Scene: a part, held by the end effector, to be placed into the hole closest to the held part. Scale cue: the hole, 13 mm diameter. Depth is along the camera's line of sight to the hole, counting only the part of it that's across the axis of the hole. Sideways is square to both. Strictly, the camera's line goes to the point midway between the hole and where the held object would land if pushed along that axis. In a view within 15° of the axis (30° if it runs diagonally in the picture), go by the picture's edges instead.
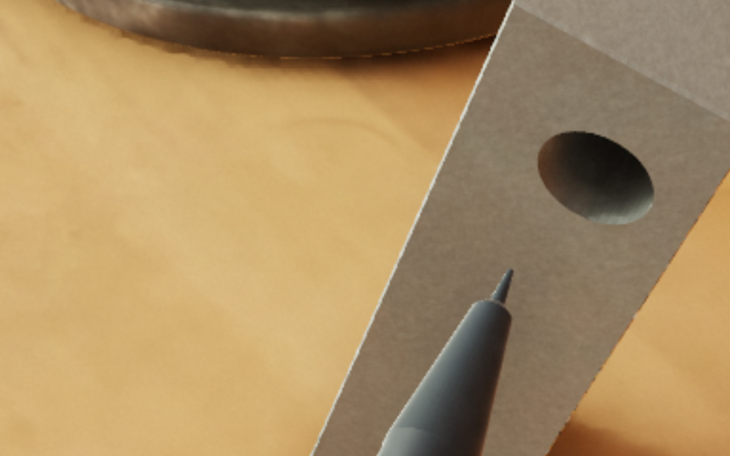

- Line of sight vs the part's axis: 62.8°
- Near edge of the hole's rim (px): x=615, y=142
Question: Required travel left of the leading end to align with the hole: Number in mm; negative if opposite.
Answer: -3
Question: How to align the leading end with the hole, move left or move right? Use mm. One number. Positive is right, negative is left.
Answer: 3
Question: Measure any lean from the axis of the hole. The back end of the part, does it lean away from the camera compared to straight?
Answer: Yes
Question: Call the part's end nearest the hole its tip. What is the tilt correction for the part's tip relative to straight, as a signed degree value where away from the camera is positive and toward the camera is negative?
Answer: +9.8°
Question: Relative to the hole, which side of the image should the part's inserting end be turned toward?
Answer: Right
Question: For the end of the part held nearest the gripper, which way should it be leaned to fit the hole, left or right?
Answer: left
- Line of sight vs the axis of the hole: 49.1°
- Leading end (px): x=511, y=268
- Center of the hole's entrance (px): x=595, y=178
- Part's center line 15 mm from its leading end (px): x=453, y=404
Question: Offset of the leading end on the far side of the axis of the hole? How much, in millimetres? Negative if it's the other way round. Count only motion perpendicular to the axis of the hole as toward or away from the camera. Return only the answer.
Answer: -2
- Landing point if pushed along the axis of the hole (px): x=574, y=156
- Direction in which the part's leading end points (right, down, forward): [0.31, -0.74, 0.59]
